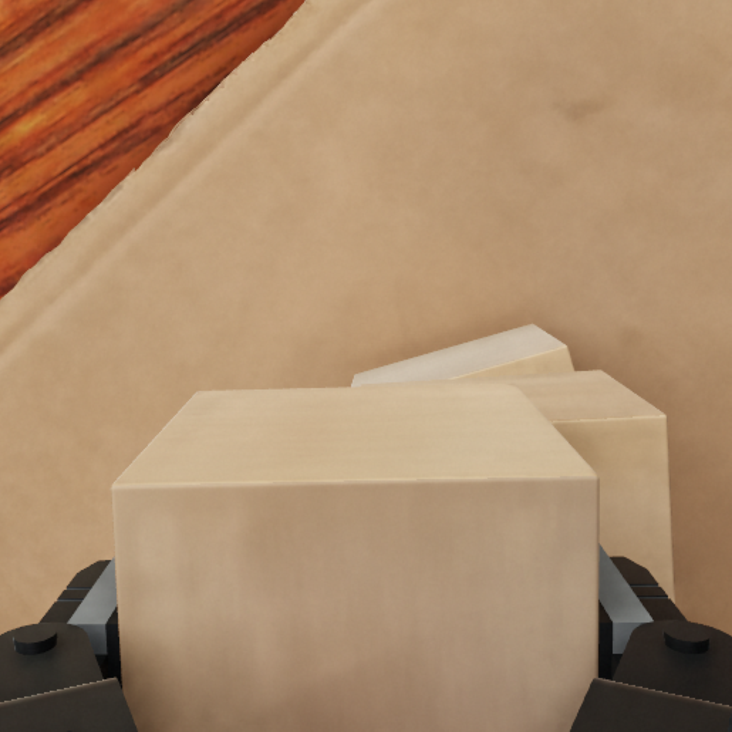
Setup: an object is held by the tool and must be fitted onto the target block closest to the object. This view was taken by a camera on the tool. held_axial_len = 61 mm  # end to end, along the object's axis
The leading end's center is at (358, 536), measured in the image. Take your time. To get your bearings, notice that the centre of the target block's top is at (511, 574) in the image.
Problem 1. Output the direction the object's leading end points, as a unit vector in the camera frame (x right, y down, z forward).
[0.05, -0.12, 0.99]
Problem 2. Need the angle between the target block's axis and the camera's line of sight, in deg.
21°
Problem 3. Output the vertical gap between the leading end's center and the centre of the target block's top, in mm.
4 mm
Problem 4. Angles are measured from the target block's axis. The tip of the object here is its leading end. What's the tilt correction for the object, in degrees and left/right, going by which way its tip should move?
3° right
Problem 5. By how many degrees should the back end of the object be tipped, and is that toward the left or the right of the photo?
3°, toward the left.
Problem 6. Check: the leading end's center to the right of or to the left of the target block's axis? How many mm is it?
left, 28 mm
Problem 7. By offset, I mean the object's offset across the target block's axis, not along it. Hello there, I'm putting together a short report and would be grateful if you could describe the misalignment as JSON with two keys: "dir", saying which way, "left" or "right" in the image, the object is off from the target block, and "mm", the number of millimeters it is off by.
{"dir": "left", "mm": 28}
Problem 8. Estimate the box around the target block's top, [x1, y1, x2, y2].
[341, 412, 683, 725]
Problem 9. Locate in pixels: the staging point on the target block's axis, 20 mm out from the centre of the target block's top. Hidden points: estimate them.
(524, 617)
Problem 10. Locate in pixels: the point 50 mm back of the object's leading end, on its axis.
(358, 664)
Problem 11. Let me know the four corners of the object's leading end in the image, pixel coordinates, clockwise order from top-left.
(195, 390), (515, 382), (518, 679), (209, 682)
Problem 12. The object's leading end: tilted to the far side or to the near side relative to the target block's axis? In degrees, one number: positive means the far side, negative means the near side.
-2
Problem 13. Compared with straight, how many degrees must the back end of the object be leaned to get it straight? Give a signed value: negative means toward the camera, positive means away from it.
-2°
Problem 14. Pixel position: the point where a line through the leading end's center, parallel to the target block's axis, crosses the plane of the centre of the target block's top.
(359, 530)
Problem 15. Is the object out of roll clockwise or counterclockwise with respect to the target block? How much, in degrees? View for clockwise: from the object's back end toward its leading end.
clockwise, 2°
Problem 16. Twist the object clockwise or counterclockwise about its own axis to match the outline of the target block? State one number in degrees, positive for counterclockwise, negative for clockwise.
2
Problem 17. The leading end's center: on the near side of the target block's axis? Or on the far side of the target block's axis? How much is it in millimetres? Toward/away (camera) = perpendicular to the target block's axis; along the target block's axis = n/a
near side, 10 mm
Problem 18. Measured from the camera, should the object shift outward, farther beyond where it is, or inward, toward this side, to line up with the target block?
Outward
